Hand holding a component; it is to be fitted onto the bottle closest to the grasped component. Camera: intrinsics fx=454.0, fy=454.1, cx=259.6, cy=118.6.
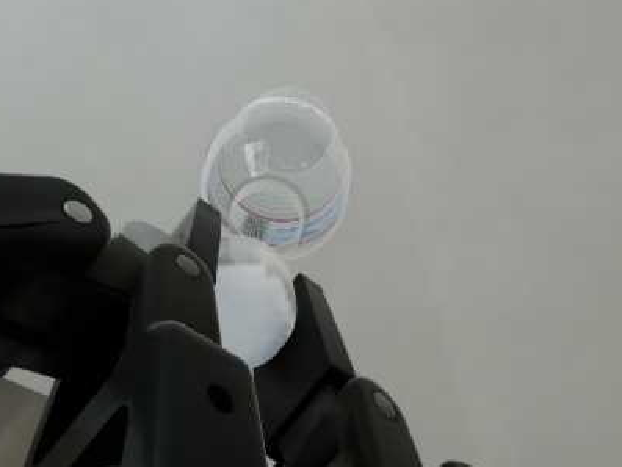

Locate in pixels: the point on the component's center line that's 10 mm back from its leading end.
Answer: [234, 313]
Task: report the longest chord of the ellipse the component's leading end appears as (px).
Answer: 118 px
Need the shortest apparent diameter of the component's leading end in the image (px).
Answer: 109 px
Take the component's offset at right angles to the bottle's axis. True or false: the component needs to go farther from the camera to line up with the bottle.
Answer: False
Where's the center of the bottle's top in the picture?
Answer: [264, 227]
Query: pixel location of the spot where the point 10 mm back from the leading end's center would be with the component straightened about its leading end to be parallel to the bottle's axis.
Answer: [227, 313]
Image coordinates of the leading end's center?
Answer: [234, 290]
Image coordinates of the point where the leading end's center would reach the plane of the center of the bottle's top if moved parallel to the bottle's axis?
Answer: [249, 241]
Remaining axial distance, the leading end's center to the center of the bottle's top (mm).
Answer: 29.5 mm
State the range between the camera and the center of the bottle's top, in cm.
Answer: 14.2 cm
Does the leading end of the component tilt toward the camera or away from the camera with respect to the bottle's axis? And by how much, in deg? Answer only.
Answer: away, 3°
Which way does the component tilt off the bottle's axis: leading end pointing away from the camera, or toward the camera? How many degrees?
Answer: away, 3°
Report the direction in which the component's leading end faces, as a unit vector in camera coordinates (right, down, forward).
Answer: [-0.06, -0.14, 0.99]
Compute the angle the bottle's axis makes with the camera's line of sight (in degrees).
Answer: 22°
